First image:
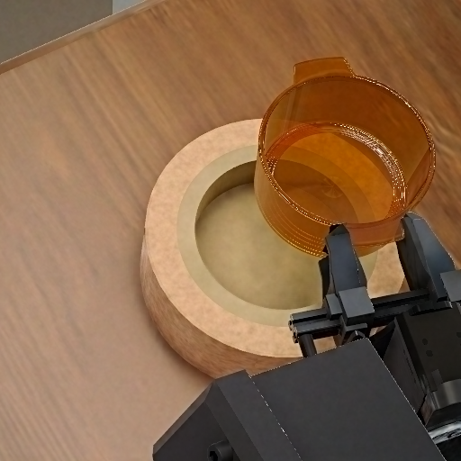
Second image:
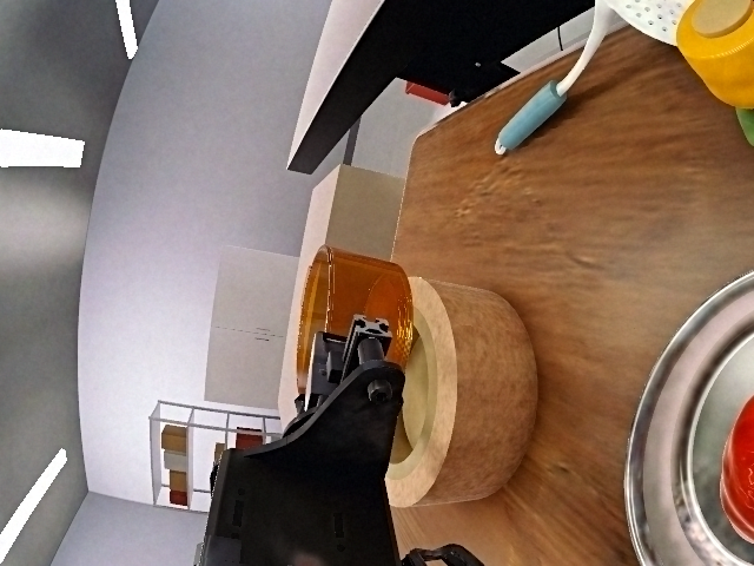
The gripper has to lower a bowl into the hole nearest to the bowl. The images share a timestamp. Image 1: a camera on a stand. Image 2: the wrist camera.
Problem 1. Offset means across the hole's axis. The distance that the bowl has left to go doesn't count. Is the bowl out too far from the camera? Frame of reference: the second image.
No
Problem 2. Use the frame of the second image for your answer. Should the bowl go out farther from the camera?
Yes
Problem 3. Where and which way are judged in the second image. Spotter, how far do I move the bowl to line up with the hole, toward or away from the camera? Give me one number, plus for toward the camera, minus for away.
-6 mm
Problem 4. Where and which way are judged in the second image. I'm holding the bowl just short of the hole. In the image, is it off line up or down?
up
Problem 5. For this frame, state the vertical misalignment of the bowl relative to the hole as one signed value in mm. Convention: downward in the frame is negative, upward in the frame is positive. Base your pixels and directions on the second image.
+31 mm
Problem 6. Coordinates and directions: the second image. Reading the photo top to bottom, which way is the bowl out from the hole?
Toward the top
